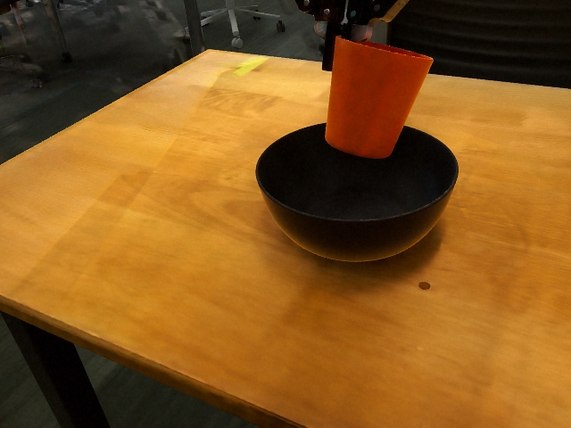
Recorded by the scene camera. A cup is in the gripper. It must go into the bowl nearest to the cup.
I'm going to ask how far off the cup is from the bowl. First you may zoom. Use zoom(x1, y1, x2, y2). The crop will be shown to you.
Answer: zoom(170, 0, 510, 340)
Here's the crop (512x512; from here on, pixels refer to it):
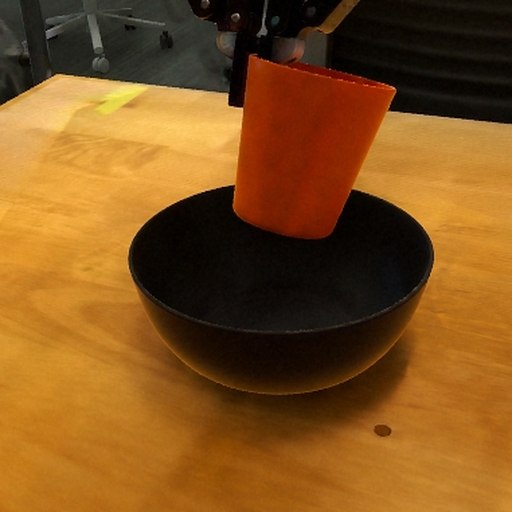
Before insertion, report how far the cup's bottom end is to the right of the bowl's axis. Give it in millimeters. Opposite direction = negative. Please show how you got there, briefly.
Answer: Lower end at [281, 223], bowl at [277, 245]
Gap along the axis ≈ 14.2 mm
Pushed straight in, it lands at [280, 245]
Its miss has a component of 3.4 px to the right
Scale that way ≈ 1.77 px/mm
Offset = 3.4 / 1.77 = 1.9 mm
Answer: 1.9
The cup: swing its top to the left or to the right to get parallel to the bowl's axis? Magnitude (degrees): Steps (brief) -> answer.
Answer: Lower end at [281, 223]
50 mm back along its center line: [305, 134]
If it were straight, that would be at [281, 138]
The difference has a component of 24.2 px to the right
At about 1.91 px/mm, that's 24.2 / 1.91 = 12.7 mm
Its top leans asin(12.7 / 50) = 15° that way, so its lower end points to the left
Answer: 15° left
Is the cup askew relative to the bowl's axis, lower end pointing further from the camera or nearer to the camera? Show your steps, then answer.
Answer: If it were straight, the cup would be seen about 62° from end-on
It's seen about 77° from end-on
Its top leans 77 - 62 = 15° further from the camera, so its lower end points nearer to the camera
Answer: Nearer
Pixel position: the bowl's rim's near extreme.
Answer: [276, 330]
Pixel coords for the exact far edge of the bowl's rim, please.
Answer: [277, 181]
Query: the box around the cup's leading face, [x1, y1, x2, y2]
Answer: [233, 208, 328, 240]
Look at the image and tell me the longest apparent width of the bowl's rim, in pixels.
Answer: 299
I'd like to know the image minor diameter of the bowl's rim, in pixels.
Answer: 148
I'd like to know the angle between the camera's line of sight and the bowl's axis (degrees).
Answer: 60
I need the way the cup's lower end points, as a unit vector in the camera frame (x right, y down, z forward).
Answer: [-0.21, 0.90, 0.37]
